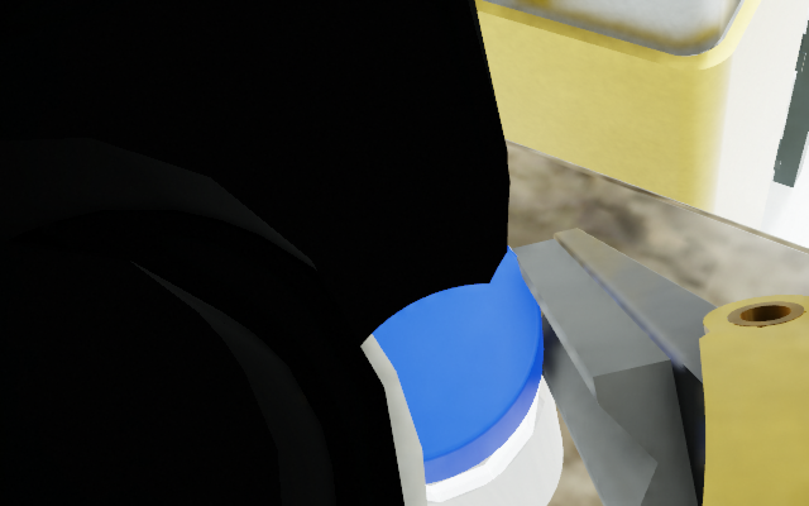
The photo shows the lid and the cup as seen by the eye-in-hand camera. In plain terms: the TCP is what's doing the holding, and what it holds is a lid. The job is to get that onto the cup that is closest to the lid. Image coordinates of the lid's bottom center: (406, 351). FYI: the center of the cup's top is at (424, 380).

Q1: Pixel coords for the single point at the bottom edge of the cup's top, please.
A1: (425, 494)
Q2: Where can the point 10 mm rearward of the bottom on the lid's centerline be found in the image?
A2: (396, 324)
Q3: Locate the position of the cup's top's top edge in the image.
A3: (423, 278)
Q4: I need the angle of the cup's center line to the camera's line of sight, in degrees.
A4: 23
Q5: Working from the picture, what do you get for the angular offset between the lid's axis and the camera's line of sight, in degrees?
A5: 27
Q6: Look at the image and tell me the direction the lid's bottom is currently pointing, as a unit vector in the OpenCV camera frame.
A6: [0.16, 0.52, 0.84]
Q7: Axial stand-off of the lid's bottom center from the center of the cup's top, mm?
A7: 10.4 mm
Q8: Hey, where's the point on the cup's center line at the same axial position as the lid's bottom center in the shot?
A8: (409, 360)
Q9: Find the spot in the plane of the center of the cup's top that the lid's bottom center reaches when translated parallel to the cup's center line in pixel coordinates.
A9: (420, 371)
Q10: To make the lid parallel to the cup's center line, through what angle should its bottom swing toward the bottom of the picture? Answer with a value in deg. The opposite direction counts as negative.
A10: -5
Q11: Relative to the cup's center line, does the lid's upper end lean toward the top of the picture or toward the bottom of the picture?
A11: Up
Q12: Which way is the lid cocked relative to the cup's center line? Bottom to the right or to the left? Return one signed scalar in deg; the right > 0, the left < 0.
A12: -5
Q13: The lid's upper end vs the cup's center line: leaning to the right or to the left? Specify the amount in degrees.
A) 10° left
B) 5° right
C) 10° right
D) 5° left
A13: B
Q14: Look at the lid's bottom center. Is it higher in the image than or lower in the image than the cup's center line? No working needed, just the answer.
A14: Higher
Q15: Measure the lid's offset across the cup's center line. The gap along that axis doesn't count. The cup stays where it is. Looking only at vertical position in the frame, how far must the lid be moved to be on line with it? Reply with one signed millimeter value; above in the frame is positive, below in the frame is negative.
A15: -1.6 mm
